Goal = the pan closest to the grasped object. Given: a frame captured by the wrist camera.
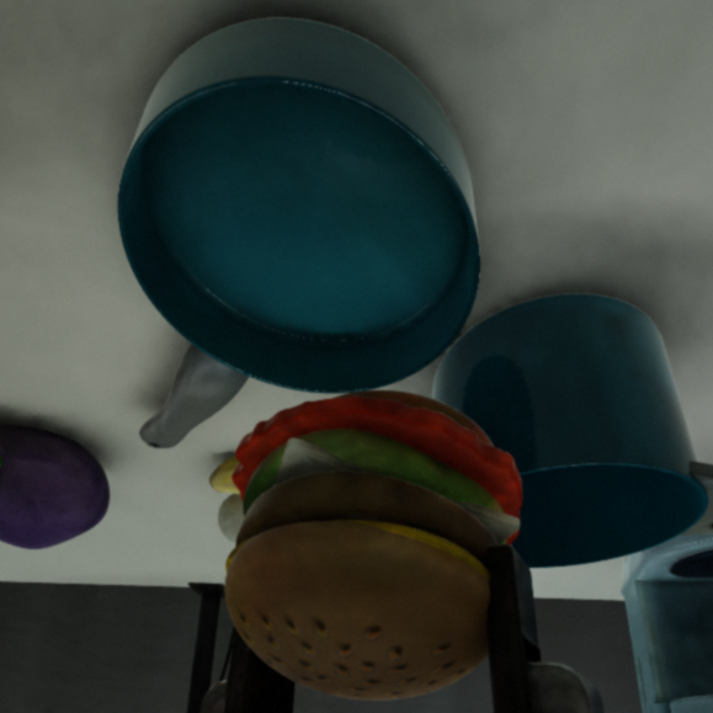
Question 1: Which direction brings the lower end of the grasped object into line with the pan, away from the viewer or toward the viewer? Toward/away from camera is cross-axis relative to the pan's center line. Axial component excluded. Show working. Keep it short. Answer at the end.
Leading end at [391, 470], pan at [307, 284]
Gap along the axis ≈ 65.5 mm
Pushed straight in, it lands at [393, 302]
Its miss has a component of 9.5 px away from the viewer
Scale that way ≈ 2.43 px/mm
Offset = 9.5 / 2.43 = 3.9 mm
So: toward
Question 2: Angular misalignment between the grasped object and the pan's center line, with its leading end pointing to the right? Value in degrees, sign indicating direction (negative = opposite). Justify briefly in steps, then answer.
Leading end at [391, 470]
50 mm back along its center line: [361, 622]
If it were straight, that would be at [389, 637]
The difference has a component of 32.2 px to the left
At about 3.92 px/mm, that's 32.2 / 3.92 = 8.2 mm
Its tail end leans asin(8.2 / 50) = 9° that way, so its leading end points to the right
So: 9
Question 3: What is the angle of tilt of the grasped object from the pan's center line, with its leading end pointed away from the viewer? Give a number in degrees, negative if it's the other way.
12
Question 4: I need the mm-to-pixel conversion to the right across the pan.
3.0
